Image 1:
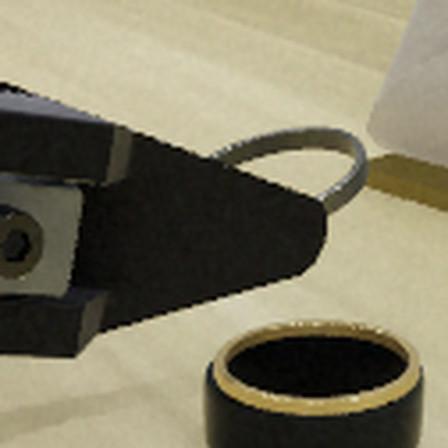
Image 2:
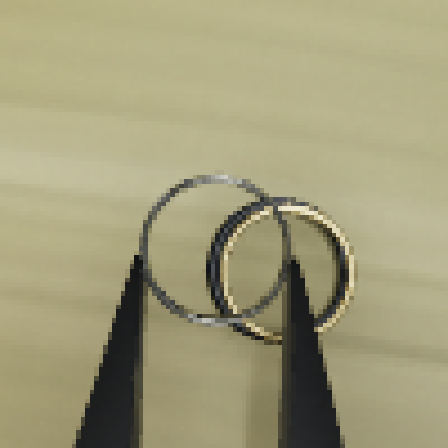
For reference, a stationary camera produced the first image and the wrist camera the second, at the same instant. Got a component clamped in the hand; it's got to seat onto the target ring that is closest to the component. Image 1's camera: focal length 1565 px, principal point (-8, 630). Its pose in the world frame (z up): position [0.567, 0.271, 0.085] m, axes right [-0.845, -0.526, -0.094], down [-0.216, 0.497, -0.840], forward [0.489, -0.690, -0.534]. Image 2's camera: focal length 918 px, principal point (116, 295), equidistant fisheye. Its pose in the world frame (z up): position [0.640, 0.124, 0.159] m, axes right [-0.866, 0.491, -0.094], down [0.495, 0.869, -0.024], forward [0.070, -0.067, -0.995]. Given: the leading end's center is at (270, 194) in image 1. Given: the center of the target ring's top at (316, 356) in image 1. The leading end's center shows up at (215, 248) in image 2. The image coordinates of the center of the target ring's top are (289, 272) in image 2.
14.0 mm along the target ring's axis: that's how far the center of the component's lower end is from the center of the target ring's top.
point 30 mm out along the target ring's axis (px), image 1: (321, 59)
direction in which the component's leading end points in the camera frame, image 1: [0.31, 0.74, 0.59]
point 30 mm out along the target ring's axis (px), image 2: (312, 260)
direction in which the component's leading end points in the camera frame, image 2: [0.11, -0.22, 0.97]
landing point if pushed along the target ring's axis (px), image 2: (214, 255)
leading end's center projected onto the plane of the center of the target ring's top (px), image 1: (270, 319)

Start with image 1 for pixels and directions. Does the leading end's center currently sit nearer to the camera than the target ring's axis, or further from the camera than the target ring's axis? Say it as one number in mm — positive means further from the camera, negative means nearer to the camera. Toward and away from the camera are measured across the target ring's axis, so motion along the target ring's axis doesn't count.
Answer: 10.7

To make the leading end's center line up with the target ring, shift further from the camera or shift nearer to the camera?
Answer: nearer

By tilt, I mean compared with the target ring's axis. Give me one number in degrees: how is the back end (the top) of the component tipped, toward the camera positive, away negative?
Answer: +7.9°

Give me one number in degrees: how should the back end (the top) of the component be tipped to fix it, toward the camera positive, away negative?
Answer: -7.9°

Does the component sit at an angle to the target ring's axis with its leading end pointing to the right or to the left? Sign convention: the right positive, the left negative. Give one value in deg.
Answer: 11.7

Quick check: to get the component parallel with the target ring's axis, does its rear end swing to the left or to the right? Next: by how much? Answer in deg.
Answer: 11.7 degrees right

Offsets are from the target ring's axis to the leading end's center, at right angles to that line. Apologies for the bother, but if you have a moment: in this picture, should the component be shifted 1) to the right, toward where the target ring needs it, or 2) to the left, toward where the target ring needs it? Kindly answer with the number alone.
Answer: 1

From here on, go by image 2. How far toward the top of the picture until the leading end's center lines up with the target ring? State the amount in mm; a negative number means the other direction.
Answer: -2.7

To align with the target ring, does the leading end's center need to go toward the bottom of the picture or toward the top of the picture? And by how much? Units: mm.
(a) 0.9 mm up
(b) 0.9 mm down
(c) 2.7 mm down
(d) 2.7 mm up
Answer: c
